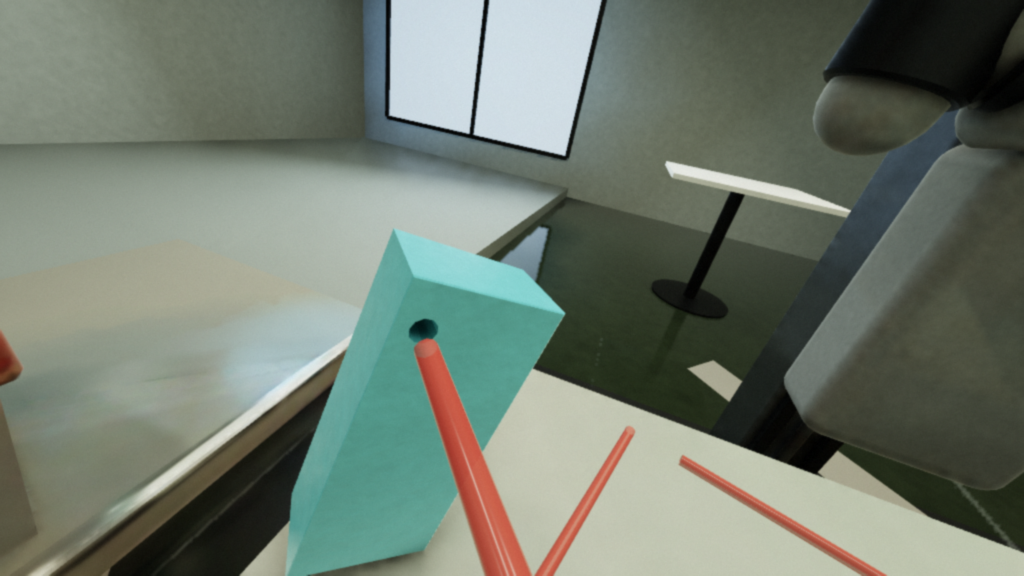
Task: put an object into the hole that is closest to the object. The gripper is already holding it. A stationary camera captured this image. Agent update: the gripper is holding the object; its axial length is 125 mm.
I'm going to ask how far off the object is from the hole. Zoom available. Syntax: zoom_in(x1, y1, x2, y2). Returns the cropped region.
zoom_in(350, 280, 520, 450)
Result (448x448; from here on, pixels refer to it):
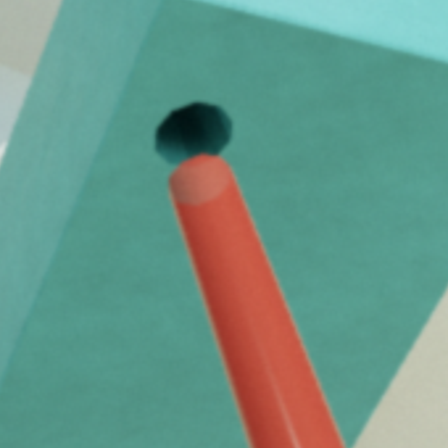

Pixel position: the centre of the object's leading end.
(200, 180)

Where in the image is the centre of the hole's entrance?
(194, 135)

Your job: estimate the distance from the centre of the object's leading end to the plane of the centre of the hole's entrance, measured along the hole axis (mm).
3.3 mm

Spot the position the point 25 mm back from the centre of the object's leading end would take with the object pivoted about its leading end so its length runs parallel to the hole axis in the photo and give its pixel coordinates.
(284, 418)

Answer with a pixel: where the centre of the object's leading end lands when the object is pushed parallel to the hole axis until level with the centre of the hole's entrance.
(191, 157)

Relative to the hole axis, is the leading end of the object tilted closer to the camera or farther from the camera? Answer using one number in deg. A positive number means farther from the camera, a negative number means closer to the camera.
-1.5

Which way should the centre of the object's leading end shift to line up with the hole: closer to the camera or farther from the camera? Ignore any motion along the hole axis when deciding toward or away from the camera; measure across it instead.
Closer

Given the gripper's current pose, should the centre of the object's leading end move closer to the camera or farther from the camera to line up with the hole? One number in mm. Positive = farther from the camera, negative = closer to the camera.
-2.2
